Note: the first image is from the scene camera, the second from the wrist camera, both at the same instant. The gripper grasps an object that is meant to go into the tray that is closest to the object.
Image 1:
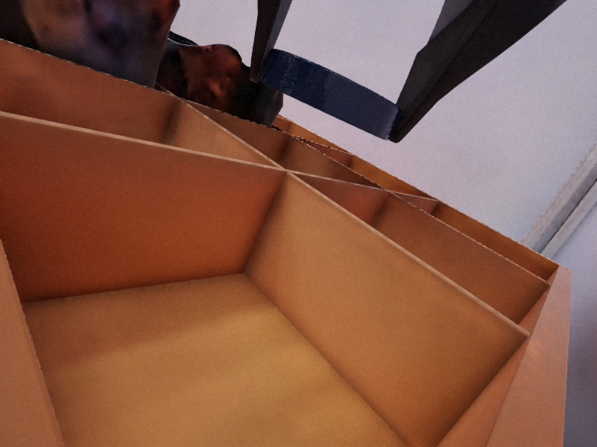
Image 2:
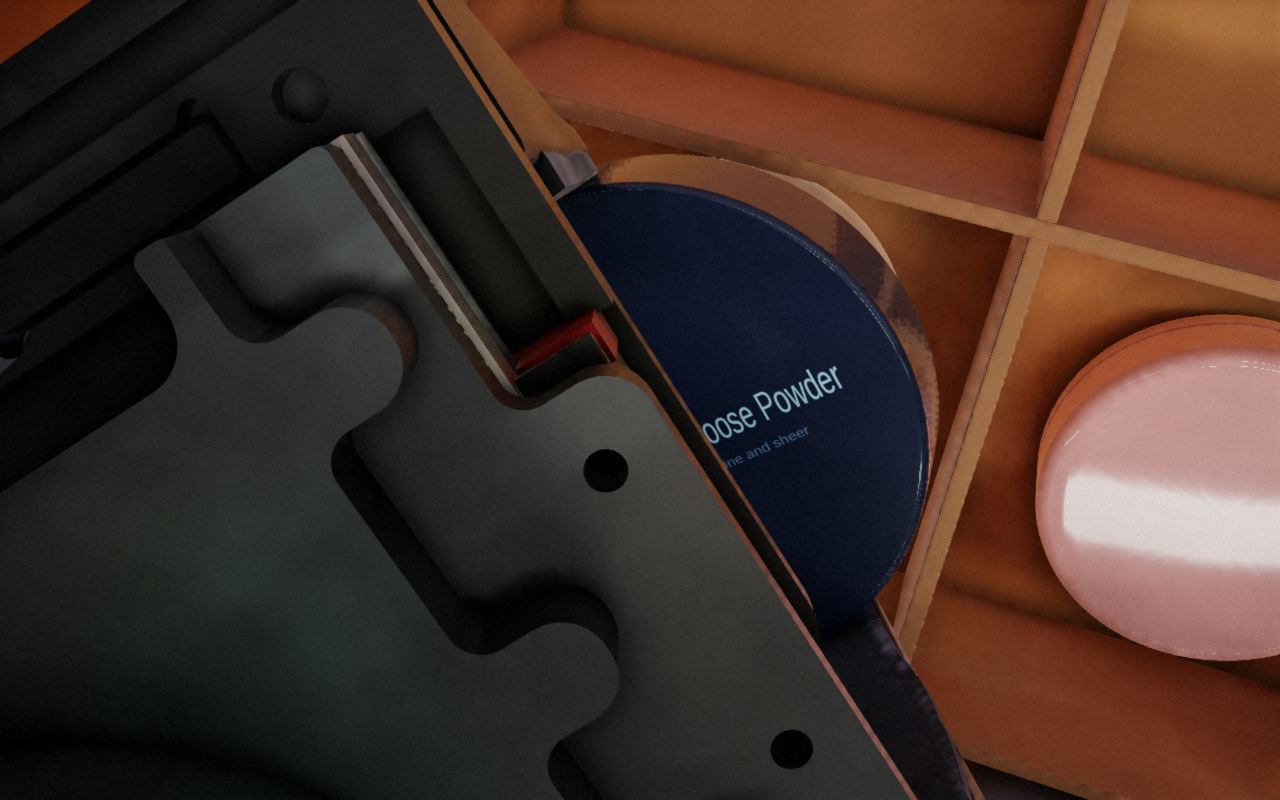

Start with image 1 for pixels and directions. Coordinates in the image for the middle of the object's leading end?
(324, 111)
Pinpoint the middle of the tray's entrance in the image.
(289, 146)
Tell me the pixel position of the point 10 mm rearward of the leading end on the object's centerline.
(333, 90)
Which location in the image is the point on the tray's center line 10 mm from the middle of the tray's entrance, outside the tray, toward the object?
(297, 128)
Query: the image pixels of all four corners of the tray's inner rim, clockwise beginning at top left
(181, 98), (290, 134), (386, 189), (287, 169)
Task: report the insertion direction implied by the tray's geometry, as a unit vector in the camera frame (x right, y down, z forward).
[-0.40, 0.86, 0.32]
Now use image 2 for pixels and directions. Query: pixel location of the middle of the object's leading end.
(684, 400)
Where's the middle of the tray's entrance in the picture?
(676, 420)
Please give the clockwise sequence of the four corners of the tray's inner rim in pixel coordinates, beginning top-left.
(454, 89), (1032, 237), (875, 717), (402, 561)
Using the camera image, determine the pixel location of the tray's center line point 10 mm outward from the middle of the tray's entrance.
(658, 449)
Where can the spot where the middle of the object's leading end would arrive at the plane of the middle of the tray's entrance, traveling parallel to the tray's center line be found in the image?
(725, 336)
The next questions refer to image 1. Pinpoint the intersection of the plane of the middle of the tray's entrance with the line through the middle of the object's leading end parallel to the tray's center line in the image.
(304, 157)
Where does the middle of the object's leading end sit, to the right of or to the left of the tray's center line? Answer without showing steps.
right
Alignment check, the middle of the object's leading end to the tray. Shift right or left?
left
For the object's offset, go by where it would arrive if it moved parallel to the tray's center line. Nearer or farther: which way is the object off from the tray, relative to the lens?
Nearer
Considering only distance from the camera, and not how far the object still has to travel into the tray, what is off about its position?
It is too close to the camera
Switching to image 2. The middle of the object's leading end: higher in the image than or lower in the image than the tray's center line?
higher
